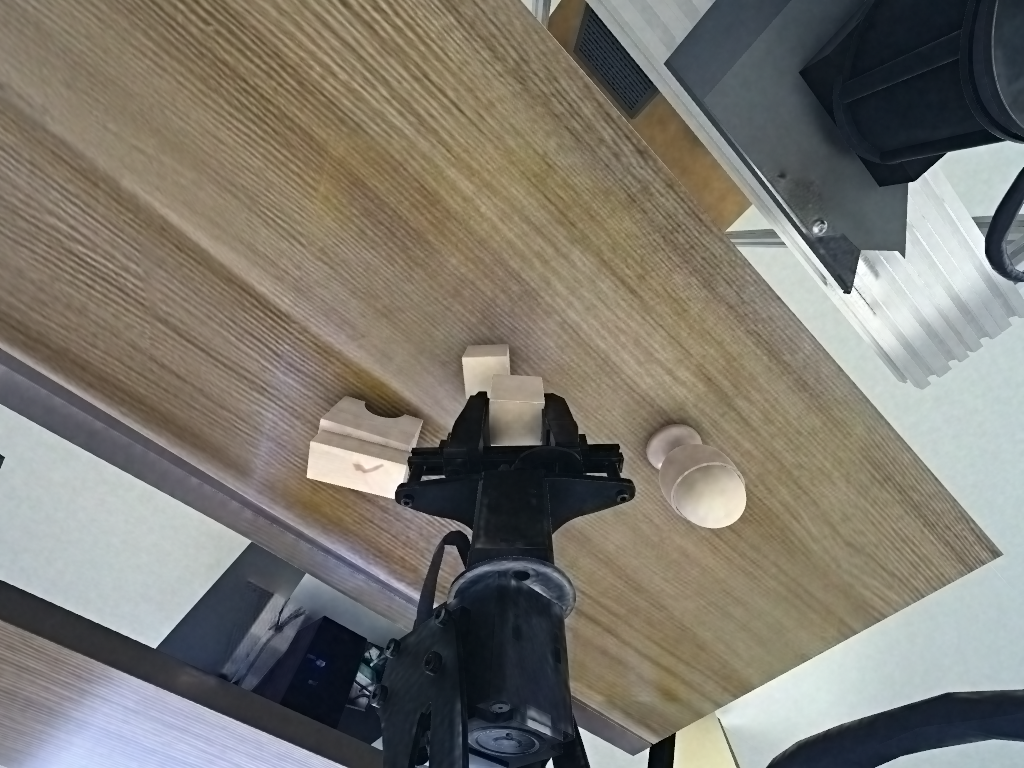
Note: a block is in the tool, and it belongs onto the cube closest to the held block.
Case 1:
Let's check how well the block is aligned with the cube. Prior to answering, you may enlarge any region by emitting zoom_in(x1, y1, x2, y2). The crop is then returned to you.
zoom_in(420, 290, 580, 450)
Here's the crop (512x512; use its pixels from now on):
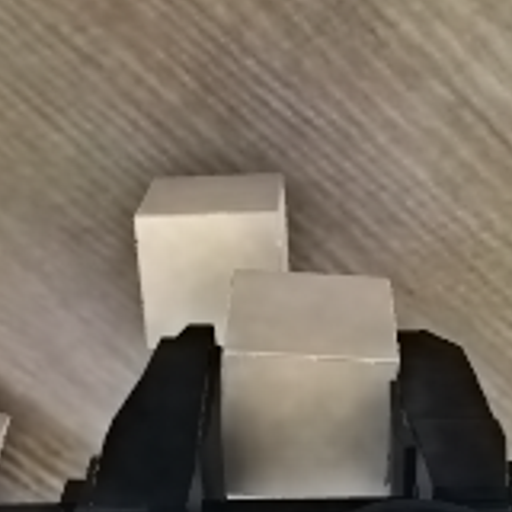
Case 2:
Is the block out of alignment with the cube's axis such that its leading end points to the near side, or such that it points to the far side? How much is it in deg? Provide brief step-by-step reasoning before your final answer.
Leading end at (307, 338)
20 mm back along its center line: (306, 396)
If it were straight, that would be at (306, 383)
The difference has a component of 13.5 px to the far side
At about 5.19 px/mm, that's 13.5 / 5.19 = 2.6 mm
Its tail end leans asin(2.6 / 20) = 7° that way, so its leading end points to the near side
Final answer: 7° to the near side
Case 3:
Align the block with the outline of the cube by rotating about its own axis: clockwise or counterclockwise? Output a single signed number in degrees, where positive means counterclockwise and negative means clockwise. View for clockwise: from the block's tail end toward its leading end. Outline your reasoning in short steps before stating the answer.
Across its leading end, its midline runs from (230, 334) to (382, 342)
Matched to the cube, that would run from (231, 341) to (383, 335)
So it's rolled about 6° clockwise
Final answer: 6
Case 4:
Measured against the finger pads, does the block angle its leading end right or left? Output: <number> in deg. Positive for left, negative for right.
0
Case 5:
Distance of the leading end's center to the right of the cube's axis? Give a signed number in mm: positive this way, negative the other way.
20.3
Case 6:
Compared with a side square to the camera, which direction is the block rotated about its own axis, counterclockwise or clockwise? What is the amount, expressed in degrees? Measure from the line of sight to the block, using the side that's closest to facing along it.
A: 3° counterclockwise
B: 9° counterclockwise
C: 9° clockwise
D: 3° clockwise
D
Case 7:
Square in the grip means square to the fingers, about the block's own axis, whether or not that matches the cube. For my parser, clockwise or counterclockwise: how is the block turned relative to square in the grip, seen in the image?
clockwise
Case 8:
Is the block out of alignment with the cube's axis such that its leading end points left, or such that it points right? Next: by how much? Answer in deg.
1° left
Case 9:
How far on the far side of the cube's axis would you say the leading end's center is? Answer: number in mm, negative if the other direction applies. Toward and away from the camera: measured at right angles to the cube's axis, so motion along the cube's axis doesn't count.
0.5
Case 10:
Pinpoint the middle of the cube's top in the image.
(211, 282)
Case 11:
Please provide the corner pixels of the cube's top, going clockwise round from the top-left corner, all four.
(132, 215), (279, 210), (286, 346), (146, 351)
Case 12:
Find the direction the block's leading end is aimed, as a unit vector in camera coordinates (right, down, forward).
[0.02, -0.48, 0.88]
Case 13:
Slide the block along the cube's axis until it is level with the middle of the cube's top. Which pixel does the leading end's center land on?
(307, 297)
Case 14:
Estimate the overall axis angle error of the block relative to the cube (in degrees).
8
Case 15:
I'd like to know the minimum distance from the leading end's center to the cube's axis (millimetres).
20.3
